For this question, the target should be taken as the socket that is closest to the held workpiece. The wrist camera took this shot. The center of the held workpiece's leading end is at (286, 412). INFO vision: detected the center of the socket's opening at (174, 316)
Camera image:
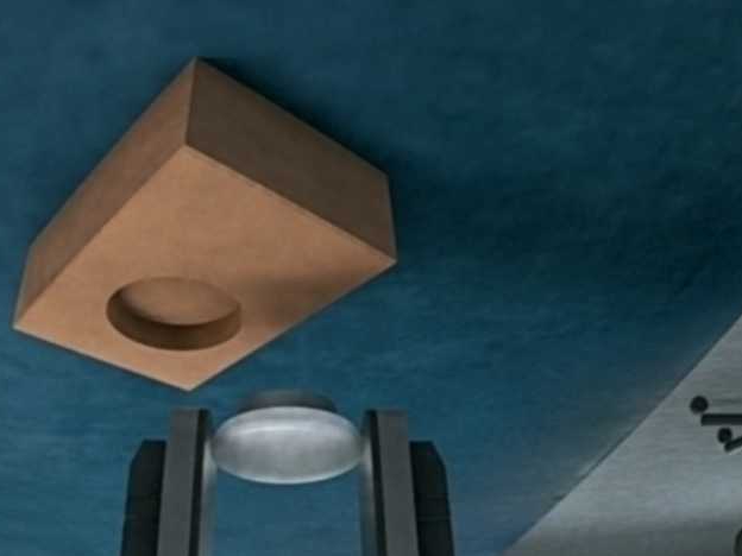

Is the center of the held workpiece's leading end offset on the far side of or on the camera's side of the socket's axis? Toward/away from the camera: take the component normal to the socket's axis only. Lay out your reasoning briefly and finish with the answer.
Leading end at (286, 412), socket at (174, 316)
Gap along the axis ≈ 25.2 mm
Pushed straight in, it lands at (285, 300)
Its miss has a component of 20.2 px towards the camera
Scale that way ≈ 2.59 px/mm
Offset = 20.2 / 2.59 = 7.8 mm
Answer: camera's side
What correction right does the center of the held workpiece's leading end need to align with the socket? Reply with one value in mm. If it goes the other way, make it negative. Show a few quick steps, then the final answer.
Leading end at (286, 412), socket at (174, 316)
Gap along the axis ≈ 25.2 mm
Pushed straight in, it lands at (285, 300)
Its miss has a component of 110.3 px right
Scale that way ≈ 4.78 px/mm
Offset = 110.3 / 4.78 = 23.1 mm
Answer: -23.1
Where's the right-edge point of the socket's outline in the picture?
(244, 319)
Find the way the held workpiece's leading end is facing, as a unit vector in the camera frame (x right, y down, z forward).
[-0.01, -0.86, 0.51]
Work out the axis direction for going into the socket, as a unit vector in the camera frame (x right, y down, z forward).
[-0.01, -0.86, 0.50]
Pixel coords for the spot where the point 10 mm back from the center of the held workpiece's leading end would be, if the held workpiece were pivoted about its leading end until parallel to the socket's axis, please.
(287, 462)
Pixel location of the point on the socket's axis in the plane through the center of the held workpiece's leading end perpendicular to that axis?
(166, 425)
